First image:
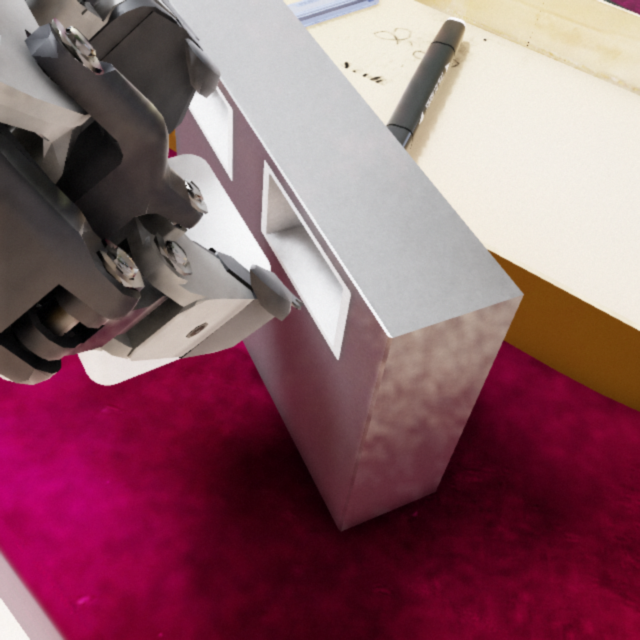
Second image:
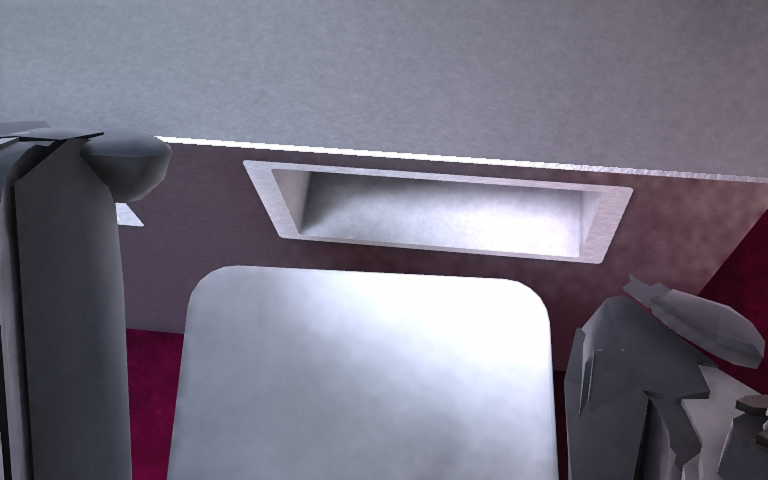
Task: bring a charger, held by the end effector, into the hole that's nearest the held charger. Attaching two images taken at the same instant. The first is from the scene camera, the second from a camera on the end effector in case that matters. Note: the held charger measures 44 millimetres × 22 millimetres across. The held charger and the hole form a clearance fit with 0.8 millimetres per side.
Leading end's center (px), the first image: [234, 236]
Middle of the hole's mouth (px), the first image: [300, 258]
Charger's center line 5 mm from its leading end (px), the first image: [217, 242]
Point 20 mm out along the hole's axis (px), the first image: [231, 277]
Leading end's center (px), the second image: [367, 299]
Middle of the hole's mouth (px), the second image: [434, 215]
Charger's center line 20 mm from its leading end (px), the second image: [362, 450]
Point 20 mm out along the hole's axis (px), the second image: [420, 345]
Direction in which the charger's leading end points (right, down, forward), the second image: [0.02, -0.92, 0.39]
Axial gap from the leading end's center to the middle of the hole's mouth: 16.3 mm
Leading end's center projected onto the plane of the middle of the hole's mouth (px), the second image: [382, 191]
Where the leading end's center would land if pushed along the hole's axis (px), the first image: [291, 221]
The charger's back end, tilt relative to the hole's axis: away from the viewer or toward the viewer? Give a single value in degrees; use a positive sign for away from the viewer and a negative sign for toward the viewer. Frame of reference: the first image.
-4
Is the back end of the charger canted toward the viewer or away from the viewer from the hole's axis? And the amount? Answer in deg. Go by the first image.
Toward, 4°
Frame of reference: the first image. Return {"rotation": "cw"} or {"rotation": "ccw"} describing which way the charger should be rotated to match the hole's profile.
{"rotation": "ccw"}
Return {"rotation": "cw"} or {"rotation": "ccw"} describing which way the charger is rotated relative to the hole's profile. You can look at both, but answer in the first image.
{"rotation": "cw"}
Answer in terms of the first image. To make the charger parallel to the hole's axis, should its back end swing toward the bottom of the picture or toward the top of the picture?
Up
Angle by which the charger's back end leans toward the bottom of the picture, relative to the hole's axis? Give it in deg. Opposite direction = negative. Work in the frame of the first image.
4
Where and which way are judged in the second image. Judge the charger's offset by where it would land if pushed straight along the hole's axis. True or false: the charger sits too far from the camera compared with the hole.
False
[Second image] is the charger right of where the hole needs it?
no
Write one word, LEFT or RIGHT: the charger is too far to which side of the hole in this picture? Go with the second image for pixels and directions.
LEFT
